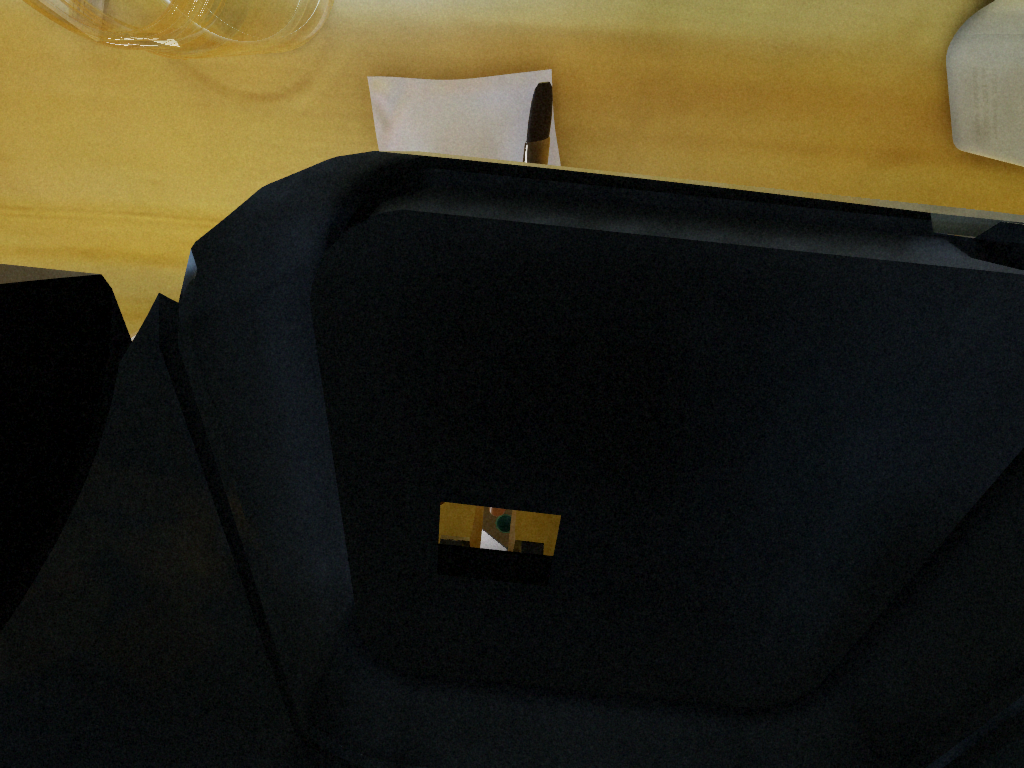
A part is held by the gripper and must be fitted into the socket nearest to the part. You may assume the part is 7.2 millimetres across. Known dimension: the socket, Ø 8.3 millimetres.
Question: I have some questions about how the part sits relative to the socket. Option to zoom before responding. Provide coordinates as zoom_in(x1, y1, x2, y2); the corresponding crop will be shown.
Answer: zoom_in(440, 480, 540, 580)
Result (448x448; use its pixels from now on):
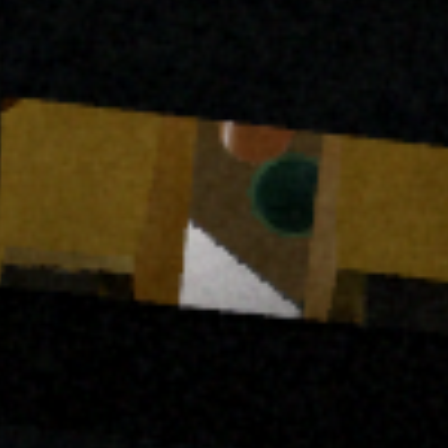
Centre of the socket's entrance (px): (295, 195)
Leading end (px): (255, 137)
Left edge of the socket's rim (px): (255, 190)
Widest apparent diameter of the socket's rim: 82 px
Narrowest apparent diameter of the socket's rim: 73 px
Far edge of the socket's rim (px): (299, 159)
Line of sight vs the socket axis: 31°
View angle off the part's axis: 26°
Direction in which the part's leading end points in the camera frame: [-0.08, 0.68, 0.73]
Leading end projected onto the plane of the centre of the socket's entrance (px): (246, 214)
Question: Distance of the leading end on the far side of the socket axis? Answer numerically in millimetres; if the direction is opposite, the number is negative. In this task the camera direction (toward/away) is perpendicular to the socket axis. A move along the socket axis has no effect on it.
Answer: -2.9
